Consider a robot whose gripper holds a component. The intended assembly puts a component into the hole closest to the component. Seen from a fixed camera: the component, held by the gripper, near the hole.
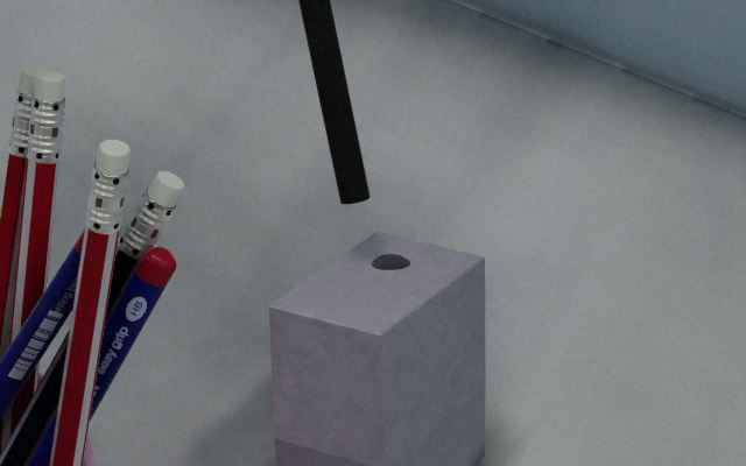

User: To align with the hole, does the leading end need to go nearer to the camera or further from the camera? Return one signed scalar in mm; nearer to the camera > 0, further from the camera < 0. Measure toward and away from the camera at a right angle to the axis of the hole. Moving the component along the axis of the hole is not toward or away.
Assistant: -0.6
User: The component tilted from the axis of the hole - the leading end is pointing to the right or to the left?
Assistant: right
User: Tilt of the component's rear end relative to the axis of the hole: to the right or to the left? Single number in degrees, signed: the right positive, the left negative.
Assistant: -10
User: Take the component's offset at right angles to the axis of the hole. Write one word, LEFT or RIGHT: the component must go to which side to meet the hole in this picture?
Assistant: RIGHT
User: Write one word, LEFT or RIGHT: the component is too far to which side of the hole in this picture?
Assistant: LEFT
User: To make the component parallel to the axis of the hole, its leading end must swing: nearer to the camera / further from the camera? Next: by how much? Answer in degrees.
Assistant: further, 5°
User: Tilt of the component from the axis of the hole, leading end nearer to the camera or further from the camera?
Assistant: nearer
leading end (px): (355, 198)
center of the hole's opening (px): (390, 262)
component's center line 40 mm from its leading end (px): (322, 40)
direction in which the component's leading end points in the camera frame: [0.19, 0.92, 0.34]
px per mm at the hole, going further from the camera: 1.8
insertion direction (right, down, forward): [0.02, 0.91, 0.42]
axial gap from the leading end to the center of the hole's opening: 17.4 mm
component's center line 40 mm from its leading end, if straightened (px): (351, 42)
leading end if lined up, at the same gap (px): (389, 196)
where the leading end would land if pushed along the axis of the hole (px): (356, 264)
